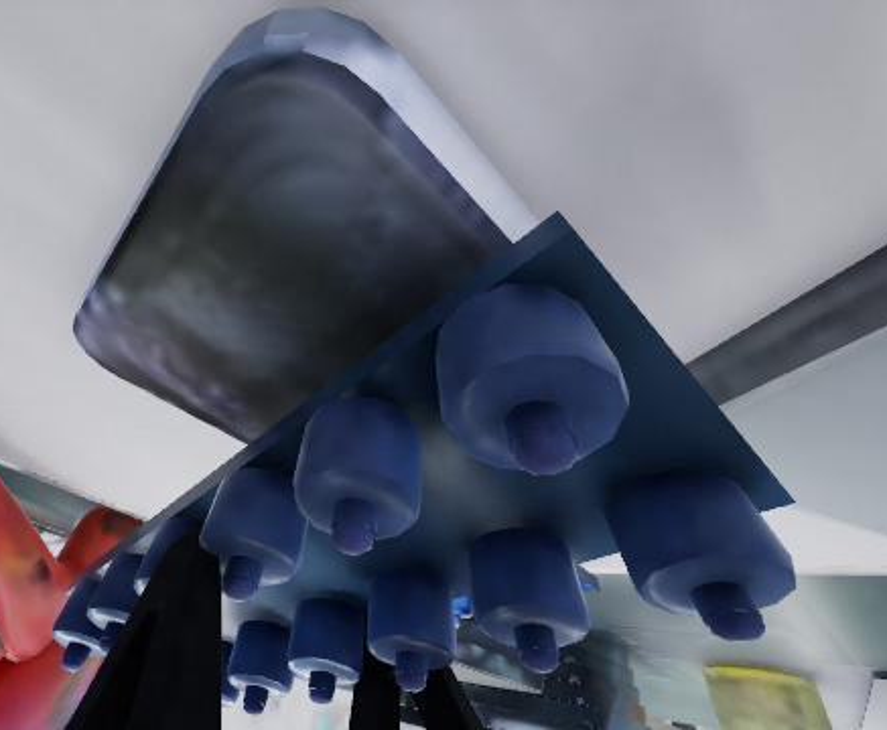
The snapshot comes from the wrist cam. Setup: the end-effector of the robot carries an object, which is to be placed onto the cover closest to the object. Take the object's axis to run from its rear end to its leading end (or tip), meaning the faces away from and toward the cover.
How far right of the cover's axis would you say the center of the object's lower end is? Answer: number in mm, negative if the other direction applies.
5.4
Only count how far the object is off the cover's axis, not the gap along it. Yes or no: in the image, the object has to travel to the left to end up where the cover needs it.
Yes
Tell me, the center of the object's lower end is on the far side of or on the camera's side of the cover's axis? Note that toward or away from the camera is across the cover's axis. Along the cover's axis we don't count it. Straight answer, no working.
Far side
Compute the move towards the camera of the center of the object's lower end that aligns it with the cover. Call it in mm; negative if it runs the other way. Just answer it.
18.0
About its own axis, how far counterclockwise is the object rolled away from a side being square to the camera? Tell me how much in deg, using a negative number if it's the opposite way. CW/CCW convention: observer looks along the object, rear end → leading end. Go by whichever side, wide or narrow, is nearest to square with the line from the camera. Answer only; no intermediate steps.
-35.0
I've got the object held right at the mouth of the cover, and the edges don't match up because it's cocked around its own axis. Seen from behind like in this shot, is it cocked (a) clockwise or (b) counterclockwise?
b
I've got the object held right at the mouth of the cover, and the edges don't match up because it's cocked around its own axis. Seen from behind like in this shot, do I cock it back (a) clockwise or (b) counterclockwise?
a
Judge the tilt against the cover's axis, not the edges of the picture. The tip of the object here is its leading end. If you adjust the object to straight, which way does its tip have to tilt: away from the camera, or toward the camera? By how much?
Toward the camera, 15.0 degrees
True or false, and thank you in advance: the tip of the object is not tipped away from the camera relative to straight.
False
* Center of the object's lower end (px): (306, 541)
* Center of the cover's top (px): (320, 378)
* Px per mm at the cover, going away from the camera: 2.1
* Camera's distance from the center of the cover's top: 11.5 cm
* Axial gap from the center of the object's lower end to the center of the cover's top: 36.8 mm
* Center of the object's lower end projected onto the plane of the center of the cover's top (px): (332, 415)
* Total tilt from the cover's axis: 15.0 degrees
